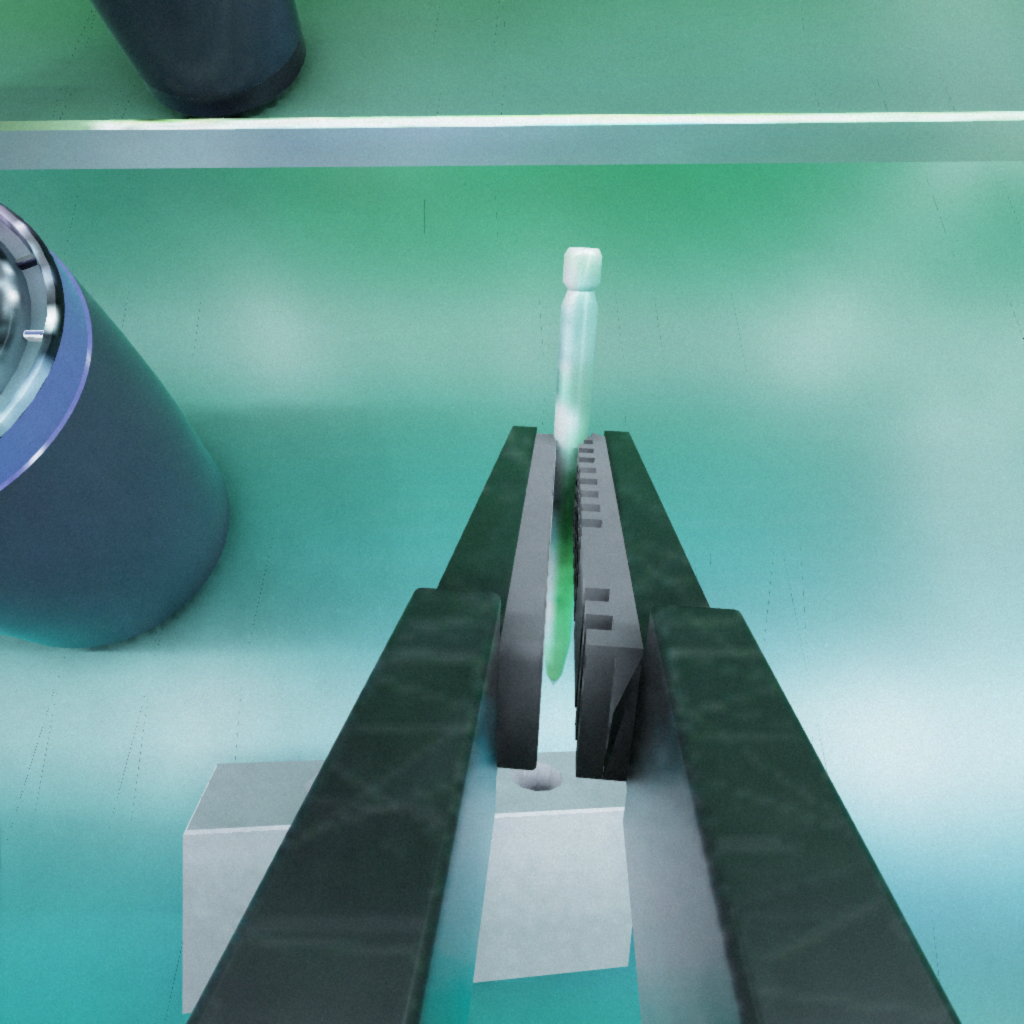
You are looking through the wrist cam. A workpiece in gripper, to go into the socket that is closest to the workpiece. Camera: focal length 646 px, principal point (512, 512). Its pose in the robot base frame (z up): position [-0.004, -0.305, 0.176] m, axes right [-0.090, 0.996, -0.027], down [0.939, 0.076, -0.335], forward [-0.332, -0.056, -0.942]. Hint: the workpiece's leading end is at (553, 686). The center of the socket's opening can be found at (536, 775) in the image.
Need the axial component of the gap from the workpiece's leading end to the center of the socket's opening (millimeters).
16.9 mm
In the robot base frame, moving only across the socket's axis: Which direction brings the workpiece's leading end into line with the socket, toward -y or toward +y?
-y
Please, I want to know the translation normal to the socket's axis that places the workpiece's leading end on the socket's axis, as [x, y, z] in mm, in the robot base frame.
[-0.1, -1.6, -0.2]
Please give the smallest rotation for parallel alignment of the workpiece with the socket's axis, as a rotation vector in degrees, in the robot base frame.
[0, -18, -1]
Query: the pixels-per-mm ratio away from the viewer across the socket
3.0
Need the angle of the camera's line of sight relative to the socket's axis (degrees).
60.5°
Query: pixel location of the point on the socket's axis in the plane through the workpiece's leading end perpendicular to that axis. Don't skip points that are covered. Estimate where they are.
(543, 684)
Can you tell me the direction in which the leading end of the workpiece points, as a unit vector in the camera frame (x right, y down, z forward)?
[-0.03, 0.90, 0.43]
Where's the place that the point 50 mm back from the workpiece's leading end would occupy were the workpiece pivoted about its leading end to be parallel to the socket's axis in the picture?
(576, 391)
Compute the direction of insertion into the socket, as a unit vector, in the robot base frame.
[0.89, 0.00, -0.45]
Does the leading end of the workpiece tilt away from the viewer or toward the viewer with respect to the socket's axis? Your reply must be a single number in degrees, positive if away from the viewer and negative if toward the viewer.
18.0
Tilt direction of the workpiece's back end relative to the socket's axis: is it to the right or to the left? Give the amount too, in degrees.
left, 0.7°
